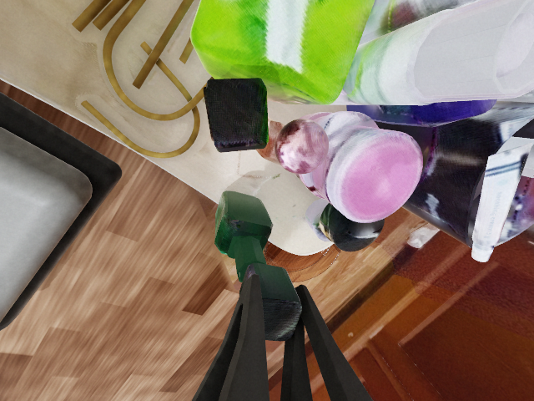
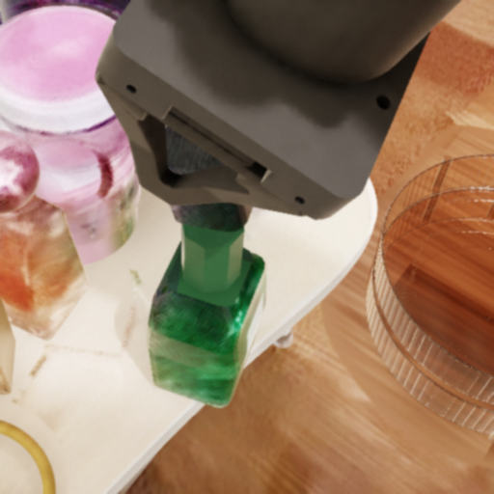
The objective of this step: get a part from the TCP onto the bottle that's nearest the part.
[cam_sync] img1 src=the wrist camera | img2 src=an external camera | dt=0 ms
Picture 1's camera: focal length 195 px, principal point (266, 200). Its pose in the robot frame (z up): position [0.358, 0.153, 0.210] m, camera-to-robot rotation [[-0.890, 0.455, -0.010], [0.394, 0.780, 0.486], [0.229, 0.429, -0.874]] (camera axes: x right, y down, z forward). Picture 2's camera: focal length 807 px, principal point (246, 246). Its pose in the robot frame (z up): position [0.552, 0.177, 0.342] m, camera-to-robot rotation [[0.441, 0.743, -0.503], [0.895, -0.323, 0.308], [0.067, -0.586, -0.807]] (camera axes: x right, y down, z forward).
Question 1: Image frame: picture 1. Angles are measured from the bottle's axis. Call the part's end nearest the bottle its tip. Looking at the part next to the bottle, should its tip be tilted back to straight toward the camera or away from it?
Its tip should be tilted back toward the camera.
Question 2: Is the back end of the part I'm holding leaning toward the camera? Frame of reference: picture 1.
Yes.
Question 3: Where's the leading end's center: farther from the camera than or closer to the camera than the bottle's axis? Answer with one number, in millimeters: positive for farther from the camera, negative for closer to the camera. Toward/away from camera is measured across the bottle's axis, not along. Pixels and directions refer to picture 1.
3
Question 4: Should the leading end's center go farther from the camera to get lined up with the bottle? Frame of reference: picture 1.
No
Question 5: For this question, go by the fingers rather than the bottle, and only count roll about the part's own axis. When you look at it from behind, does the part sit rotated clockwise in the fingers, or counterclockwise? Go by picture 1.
counterclockwise
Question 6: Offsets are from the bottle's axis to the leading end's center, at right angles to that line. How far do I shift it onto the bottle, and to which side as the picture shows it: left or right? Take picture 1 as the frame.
6 mm to the left
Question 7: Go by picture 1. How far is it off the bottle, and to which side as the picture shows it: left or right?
6 mm to the right
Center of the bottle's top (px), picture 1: (252, 273)
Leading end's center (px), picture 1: (263, 283)
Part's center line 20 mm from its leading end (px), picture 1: (269, 304)
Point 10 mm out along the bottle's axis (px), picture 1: (255, 284)
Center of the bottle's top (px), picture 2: (213, 223)
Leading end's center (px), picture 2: (218, 194)
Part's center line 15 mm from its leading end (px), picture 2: (210, 168)
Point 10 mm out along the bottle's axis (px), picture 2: (213, 206)
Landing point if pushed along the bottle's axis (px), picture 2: (217, 210)
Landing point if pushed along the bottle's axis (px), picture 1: (260, 273)
